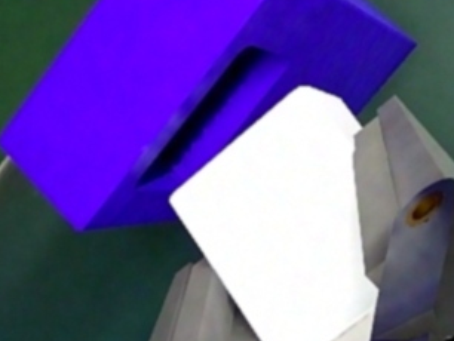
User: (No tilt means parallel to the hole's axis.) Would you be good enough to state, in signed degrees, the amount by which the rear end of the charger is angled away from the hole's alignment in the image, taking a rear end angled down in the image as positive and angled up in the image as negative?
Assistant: +10°
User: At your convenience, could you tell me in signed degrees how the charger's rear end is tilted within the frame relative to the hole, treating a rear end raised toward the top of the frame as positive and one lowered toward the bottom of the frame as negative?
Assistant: -10°
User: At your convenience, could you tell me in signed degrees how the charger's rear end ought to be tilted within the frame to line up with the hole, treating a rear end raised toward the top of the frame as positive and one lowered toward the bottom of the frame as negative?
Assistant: +10°
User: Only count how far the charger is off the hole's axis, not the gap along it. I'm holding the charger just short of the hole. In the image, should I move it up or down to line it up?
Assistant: down
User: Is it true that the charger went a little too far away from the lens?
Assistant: Yes
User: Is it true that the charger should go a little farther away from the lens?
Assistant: No
